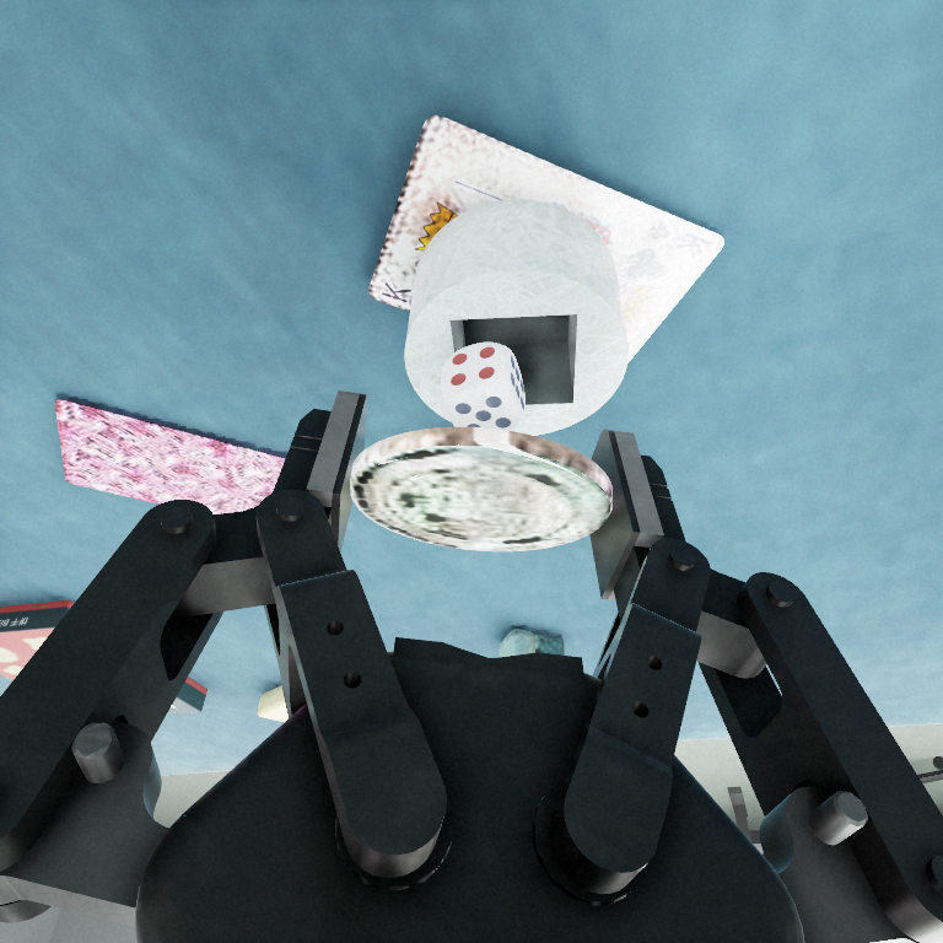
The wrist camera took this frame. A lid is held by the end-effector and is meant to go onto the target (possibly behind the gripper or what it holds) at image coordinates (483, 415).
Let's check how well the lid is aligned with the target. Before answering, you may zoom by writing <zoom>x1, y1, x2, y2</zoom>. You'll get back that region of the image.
<zoom>330, 290, 690, 650</zoom>
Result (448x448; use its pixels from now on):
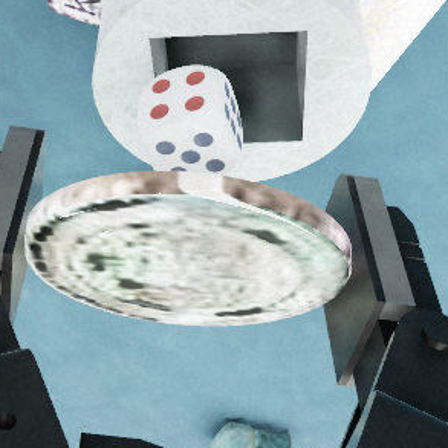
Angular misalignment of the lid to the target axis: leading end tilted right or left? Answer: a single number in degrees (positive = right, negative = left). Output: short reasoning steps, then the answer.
Leading end at (186, 252)
10 mm back along its center line: (182, 303)
If it were straight, that would be at (185, 298)
The difference has a component of 2.3 px left
At about 5.6 px/mm, that's 2.3 / 5.6 = 0.4 mm
Its rear end leans asin(0.4 / 10) = 2° that way, so its leading end points right
So: +2
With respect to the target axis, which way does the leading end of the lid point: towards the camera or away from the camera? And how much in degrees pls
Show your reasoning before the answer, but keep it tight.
If it were straight, the lid would be seen about 54° from end-on
It's seen about 66° from end-on
Its rear end leans 66 - 54 = 12° away from the camera, so its leading end points towards the camera
So: 12° towards
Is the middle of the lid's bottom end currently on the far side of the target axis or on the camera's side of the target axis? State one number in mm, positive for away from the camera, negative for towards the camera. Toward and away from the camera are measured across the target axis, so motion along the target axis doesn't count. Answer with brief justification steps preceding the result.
Leading end at (186, 252), target at (190, 156)
Gap along the axis ≈ 19.7 mm
Pushed straight on, it lands at (189, 173)
Its miss has a component of 16.5 px away from the camera
Scale that way ≈ 3.4 px/mm
Offset = 16.5 / 3.4 = 4.9 mm
So: +4.9
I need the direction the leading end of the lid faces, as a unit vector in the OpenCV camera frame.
[0.08, -0.89, 0.44]
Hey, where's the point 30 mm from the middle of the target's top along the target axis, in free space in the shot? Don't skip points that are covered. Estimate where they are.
(186, 284)
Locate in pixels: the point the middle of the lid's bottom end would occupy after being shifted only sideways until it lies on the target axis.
(187, 237)
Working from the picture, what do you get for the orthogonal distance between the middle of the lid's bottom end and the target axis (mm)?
4.8
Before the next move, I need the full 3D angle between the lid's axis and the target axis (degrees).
12
